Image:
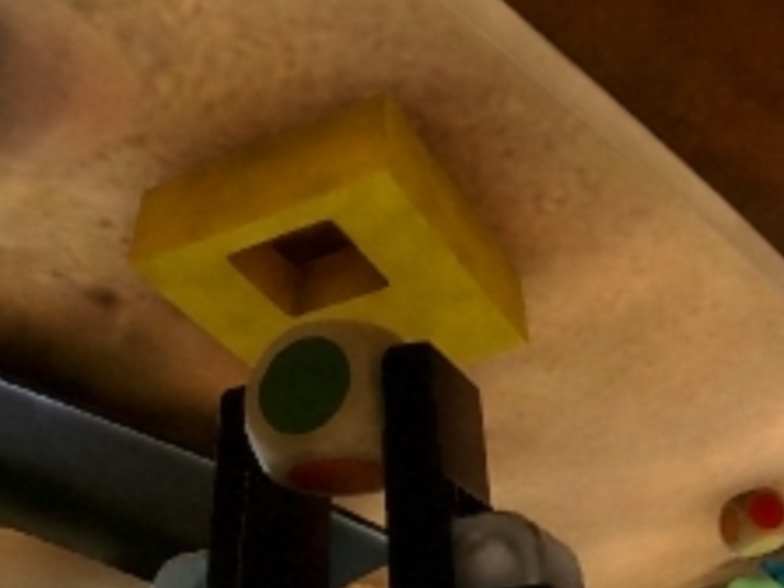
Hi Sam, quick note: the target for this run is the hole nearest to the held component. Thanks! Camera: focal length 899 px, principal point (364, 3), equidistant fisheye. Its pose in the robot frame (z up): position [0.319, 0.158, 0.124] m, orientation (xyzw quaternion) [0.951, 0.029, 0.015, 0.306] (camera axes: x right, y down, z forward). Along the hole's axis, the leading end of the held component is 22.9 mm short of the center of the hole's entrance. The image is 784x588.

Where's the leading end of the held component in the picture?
(340, 348)
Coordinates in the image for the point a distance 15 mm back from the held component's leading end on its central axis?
(339, 437)
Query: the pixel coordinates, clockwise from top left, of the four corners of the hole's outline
(221, 256), (330, 217), (393, 285), (290, 319)
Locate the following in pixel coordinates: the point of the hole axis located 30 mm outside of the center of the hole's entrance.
(303, 419)
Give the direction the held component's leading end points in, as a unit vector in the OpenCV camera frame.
[-0.01, -0.64, 0.76]
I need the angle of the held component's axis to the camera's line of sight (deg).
62
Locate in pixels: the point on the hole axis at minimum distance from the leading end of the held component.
(304, 381)
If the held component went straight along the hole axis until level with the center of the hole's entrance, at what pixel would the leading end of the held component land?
(341, 235)
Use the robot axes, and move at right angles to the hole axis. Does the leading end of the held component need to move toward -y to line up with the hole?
yes
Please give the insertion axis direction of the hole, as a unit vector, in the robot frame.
[0.00, 0.00, -1.00]
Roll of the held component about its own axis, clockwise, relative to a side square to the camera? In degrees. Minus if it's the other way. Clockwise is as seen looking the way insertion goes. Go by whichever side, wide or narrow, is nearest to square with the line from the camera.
-29
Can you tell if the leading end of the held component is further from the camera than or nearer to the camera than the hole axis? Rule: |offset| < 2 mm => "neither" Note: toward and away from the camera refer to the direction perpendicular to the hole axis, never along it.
nearer
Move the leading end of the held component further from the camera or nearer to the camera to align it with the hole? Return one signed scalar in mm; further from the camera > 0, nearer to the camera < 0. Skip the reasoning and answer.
10.6
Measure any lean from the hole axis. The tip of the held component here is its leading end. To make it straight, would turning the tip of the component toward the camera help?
No
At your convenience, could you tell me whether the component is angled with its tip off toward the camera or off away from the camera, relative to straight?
Toward
